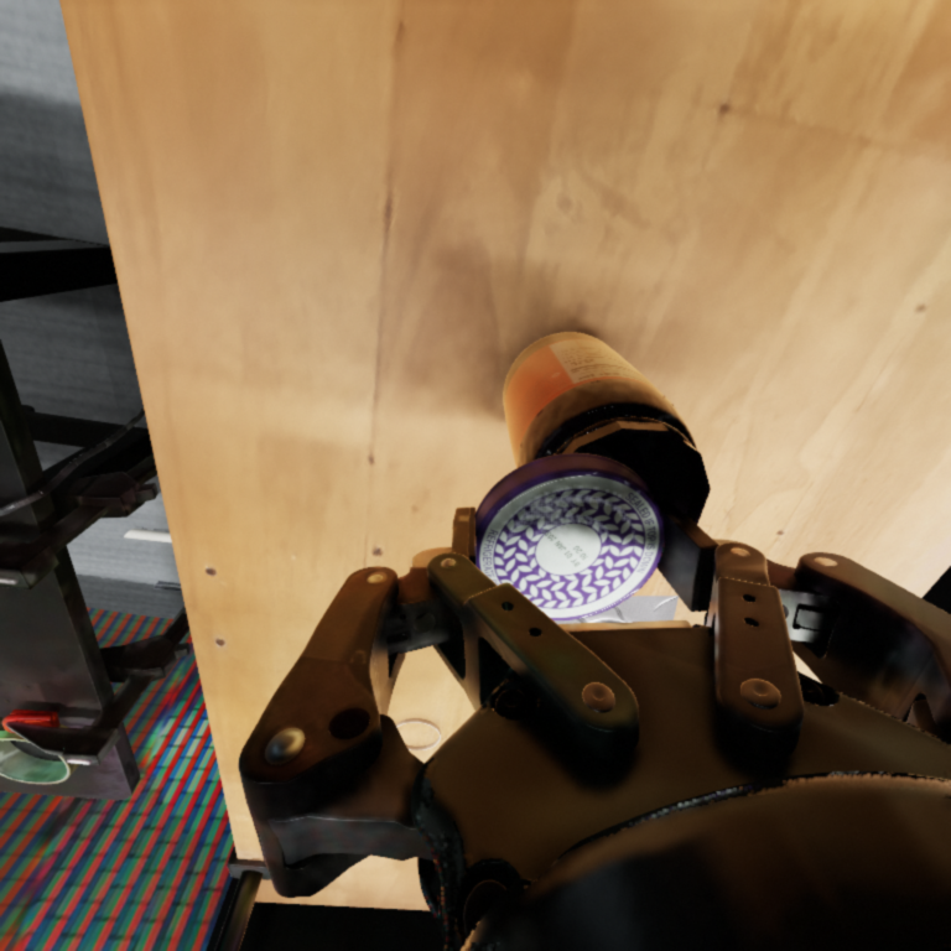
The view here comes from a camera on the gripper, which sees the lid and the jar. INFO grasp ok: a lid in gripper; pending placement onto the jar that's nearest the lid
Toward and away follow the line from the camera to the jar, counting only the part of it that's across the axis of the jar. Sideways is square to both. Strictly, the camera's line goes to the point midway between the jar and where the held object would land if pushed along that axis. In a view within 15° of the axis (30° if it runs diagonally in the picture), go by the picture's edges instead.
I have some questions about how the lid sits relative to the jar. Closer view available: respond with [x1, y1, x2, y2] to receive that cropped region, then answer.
[320, 310, 860, 850]
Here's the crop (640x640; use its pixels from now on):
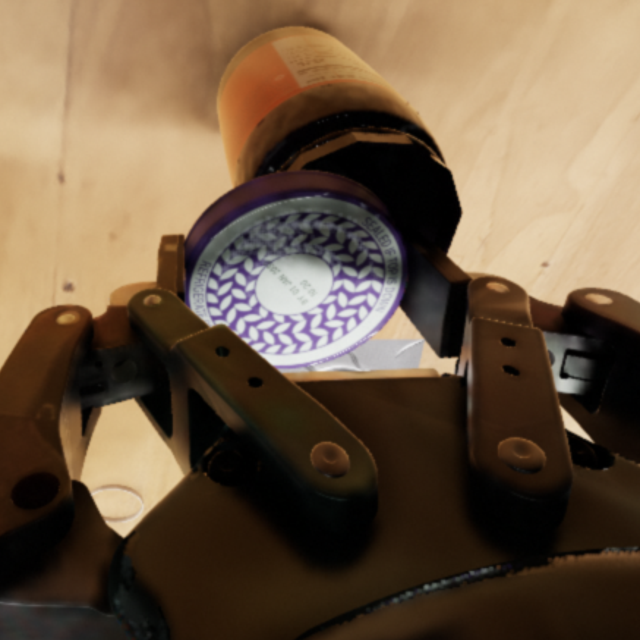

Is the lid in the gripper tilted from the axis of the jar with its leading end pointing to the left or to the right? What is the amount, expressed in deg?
0.9° left
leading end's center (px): (288, 267)
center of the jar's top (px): (361, 230)
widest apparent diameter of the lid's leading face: 224 px
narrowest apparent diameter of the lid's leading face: 175 px
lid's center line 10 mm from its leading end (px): (295, 288)
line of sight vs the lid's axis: 39.0°
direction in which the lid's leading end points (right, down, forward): [-0.03, -0.49, 0.87]
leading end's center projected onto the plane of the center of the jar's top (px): (284, 254)
